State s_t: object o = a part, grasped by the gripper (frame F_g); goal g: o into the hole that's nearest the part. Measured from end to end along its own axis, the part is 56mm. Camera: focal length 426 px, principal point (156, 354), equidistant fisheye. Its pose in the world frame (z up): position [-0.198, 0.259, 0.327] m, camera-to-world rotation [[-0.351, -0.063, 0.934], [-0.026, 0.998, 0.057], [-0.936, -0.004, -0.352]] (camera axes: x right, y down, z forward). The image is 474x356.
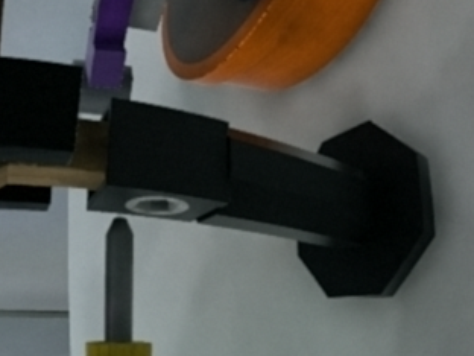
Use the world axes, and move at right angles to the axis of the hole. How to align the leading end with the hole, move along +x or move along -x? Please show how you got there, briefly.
Move right ≈ 8.2 mm, along [-0.30, 0.00, -0.95]
Move to the far side ≈ -3.0 mm, along [0.95, 0.00, -0.30]
x: 8.2 × -0.3 + -3.0 × 0.95 = -5.3 mm
Answer: -x

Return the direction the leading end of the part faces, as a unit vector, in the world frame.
[-0.01, -1.00, 0.02]

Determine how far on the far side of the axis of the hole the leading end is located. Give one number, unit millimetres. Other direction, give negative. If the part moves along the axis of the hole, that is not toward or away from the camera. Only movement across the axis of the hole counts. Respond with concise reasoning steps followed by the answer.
Leading end at (119, 217), hole at (157, 206)
Gap along the axis ≈ 2.2 mm
Pushed straight in, it lands at (120, 208)
Its miss has a component of 3.7 px to the far side
Scale that way ≈ 1.24 px/mm
Offset = 3.7 / 1.24 = 3.0 mm
Answer: 3.0

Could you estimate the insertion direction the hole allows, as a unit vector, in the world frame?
[0.00, -1.00, 0.00]

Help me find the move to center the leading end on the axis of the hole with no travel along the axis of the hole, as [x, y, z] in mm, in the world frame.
[-5.3, 0.0, -6.9]

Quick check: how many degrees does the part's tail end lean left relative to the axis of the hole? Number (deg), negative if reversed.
-1
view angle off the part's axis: 76°
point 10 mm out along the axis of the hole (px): (155, 249)
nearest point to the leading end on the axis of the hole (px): (156, 215)
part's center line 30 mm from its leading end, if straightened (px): (115, 350)
